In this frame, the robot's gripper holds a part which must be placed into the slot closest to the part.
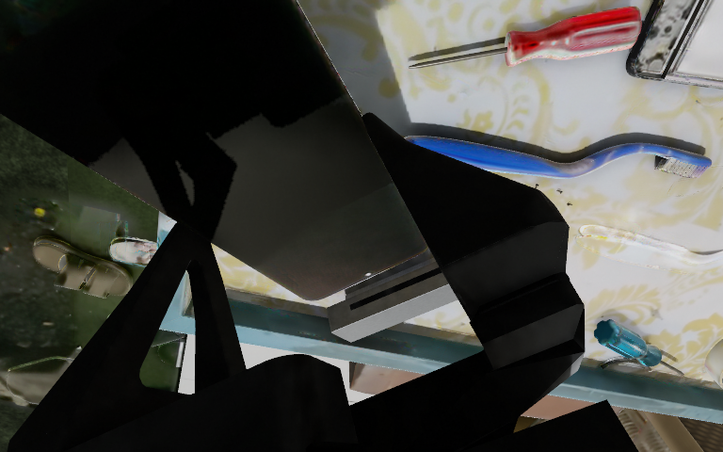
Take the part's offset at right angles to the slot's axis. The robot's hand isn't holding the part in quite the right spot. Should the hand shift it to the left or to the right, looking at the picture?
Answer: It should shift it to the right.

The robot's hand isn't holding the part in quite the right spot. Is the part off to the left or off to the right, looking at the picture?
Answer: It's off to the left.

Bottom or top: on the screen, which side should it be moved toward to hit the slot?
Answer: top

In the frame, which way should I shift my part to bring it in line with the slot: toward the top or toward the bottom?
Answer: top

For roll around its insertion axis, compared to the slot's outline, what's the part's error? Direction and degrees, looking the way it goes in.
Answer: Counterclockwise 2°

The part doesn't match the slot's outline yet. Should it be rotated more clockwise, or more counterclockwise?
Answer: It should be rotated more clockwise.

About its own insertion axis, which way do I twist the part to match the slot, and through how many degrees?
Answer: Clockwise, through 2 degrees.
